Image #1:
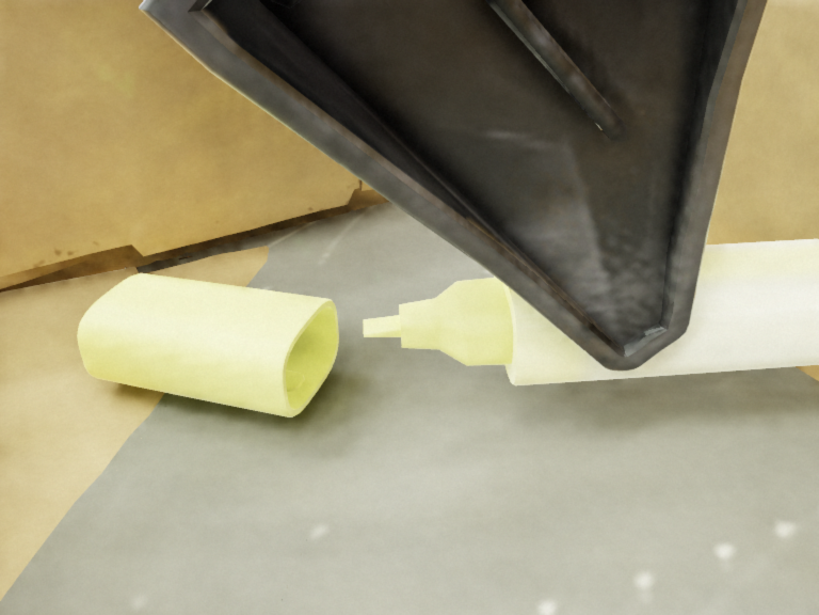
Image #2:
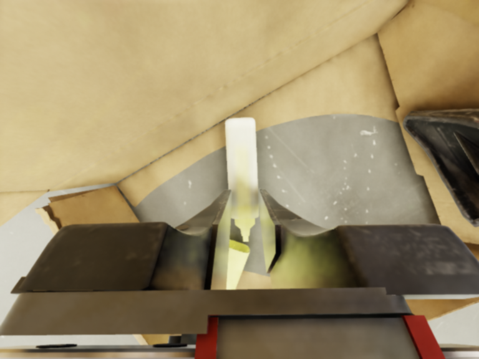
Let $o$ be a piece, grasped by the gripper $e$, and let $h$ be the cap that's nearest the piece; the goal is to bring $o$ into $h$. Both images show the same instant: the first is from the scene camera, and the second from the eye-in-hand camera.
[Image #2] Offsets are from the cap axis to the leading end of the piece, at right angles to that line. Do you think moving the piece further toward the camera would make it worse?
Yes

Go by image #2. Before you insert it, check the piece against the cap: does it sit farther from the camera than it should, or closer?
Closer

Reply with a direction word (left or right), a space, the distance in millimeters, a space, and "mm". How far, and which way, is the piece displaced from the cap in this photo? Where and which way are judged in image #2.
right 5.3 mm

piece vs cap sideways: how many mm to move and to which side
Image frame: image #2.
5.3 mm, left
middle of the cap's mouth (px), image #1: (312, 356)
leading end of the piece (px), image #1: (363, 328)
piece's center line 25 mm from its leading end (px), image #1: (516, 318)
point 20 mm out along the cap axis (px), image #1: (420, 374)
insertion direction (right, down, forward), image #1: [-0.95, -0.14, 0.28]
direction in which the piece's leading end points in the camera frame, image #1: [-1.00, 0.06, -0.03]
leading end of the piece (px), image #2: (245, 241)
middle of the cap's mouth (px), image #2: (237, 245)
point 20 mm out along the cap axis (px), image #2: (244, 226)
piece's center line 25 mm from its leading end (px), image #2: (244, 213)
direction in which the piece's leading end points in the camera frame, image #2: [0.05, 0.98, 0.17]
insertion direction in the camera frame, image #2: [-0.32, 0.93, 0.16]
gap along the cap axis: 11.7 mm
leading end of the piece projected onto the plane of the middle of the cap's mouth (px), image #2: (241, 253)
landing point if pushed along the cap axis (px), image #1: (297, 318)
